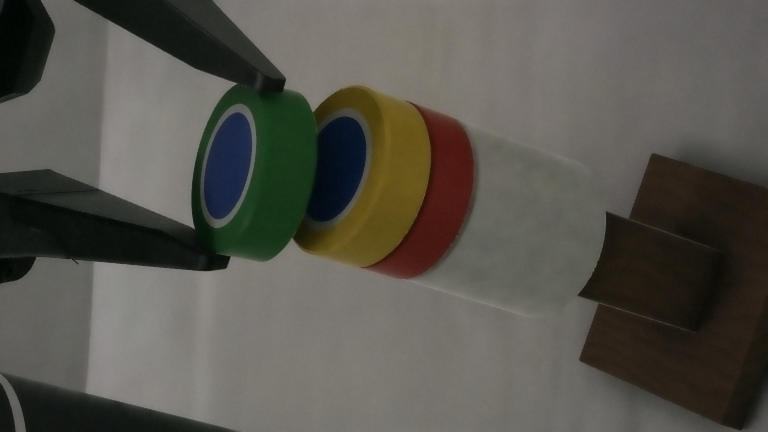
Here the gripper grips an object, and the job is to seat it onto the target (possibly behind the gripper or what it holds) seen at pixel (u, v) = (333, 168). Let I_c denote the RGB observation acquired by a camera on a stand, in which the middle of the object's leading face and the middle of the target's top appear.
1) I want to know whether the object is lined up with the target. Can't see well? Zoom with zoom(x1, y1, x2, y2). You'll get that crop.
zoom(150, 0, 460, 310)
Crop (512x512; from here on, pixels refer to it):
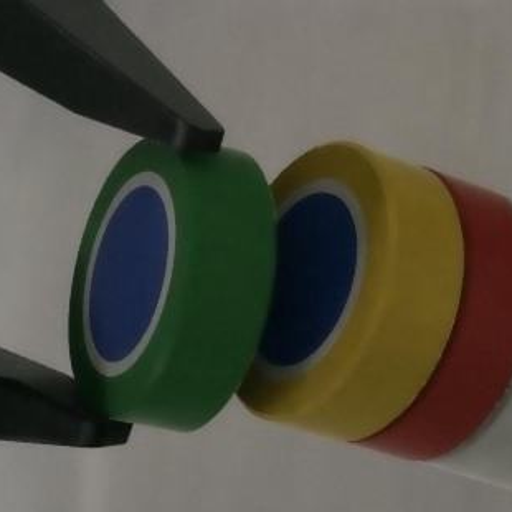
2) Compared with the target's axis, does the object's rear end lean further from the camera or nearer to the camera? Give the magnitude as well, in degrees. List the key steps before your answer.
Leading end at [211, 291]
10 mm back along its center line: [147, 277]
If it were straight, that would be at [152, 273]
The difference has a component of 4.2 px further from the camera
At about 3.66 px/mm, that's 4.2 / 3.66 = 1.1 mm
Its rear end leans asin(1.1 / 10) = 6° that way, so its leading end points nearer to the camera
Answer: further, 6°
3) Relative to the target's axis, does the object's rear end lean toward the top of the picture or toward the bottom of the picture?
down
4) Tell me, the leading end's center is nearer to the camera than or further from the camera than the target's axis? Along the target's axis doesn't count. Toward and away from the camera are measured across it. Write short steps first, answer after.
Leading end at [211, 291], target at [302, 278]
Gap along the axis ≈ 6.2 mm
Pushed straight on, it lands at [247, 303]
Its miss has a component of 44.3 px further from the camera
Scale that way ≈ 3.83 px/mm
Offset = 44.3 / 3.83 = 11.6 mm
Answer: further
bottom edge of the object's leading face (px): [178, 431]
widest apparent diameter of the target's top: 292 px
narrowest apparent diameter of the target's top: 157 px
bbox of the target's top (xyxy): [216, 140, 393, 421]
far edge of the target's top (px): [228, 255]
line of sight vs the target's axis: 57°
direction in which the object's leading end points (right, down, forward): [0.87, 0.18, 0.46]
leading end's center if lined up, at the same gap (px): [265, 266]
